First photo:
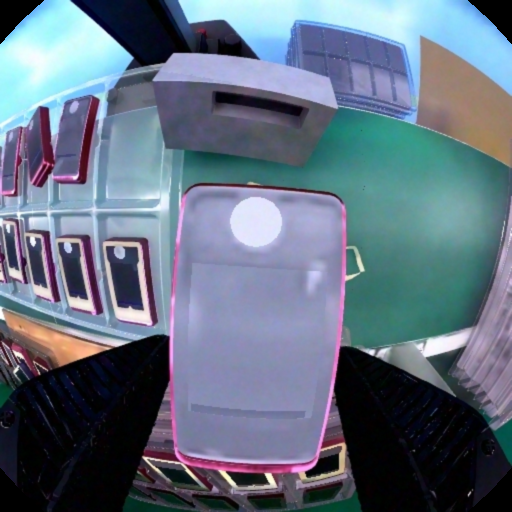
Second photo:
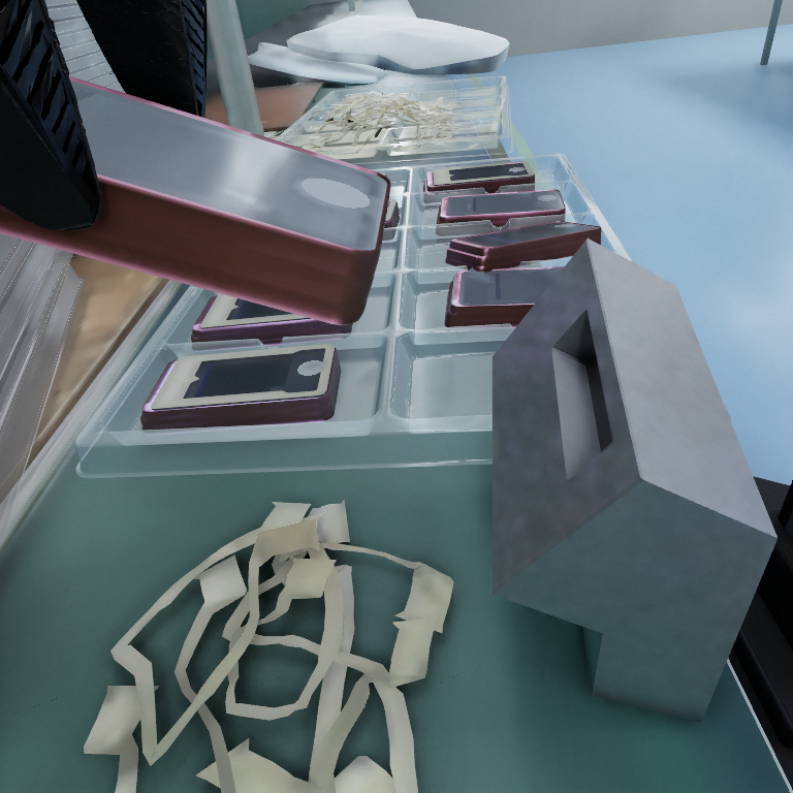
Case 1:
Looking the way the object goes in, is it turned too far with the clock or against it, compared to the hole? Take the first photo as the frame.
Against it

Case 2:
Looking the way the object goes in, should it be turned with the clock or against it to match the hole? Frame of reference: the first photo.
With it

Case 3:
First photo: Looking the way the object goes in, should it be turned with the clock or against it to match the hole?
With it

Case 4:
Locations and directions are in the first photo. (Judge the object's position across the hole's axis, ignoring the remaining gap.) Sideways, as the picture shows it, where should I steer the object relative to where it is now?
Further left

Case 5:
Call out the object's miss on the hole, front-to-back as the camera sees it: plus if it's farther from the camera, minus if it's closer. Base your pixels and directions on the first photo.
-14 mm

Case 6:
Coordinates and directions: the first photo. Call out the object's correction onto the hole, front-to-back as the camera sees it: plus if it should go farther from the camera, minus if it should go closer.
+14 mm

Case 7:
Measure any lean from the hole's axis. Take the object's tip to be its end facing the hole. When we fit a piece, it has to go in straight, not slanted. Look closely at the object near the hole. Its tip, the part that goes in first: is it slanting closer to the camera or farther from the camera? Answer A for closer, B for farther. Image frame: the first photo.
A

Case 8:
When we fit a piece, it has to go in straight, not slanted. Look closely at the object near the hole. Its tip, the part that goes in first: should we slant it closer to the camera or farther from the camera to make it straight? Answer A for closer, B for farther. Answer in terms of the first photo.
B

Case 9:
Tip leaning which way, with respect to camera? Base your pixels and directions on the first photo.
Toward the camera.
